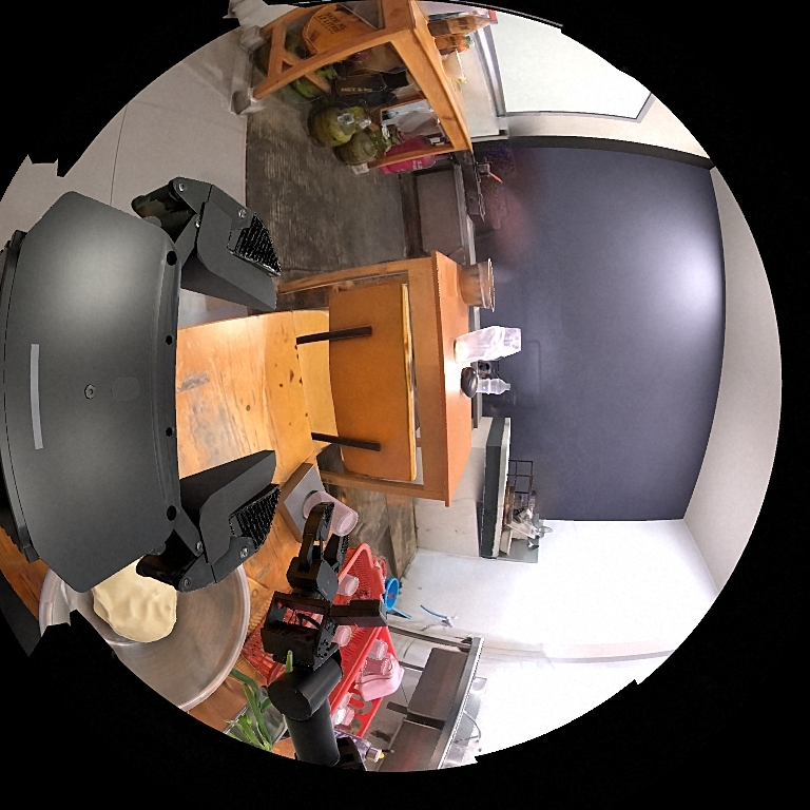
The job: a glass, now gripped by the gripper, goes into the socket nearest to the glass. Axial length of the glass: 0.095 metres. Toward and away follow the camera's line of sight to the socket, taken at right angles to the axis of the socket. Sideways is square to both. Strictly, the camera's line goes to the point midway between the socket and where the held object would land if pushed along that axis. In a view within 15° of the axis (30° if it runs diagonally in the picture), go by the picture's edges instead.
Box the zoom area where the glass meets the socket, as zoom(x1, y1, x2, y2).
zoom(260, 450, 370, 560)
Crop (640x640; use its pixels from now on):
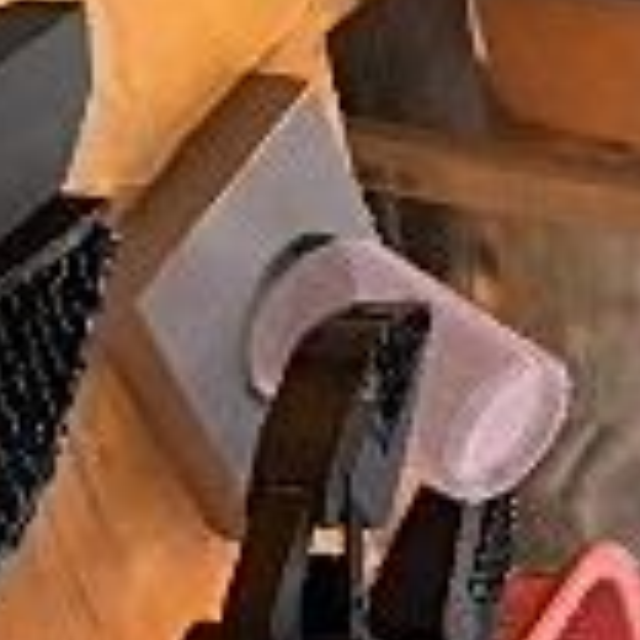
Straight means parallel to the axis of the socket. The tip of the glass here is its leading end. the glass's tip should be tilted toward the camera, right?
yes
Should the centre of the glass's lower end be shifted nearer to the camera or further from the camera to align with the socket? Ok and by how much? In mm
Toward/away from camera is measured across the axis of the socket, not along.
Unclear from this view: somewhere between 5.0 mm nearer and 11.0 mm further. A closer look or another angle would help.
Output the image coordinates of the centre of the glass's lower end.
[322, 318]
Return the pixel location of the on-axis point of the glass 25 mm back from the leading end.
[369, 347]
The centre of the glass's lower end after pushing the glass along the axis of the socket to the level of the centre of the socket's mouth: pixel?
[292, 311]
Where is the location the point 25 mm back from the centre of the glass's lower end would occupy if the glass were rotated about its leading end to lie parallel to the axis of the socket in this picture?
[382, 332]
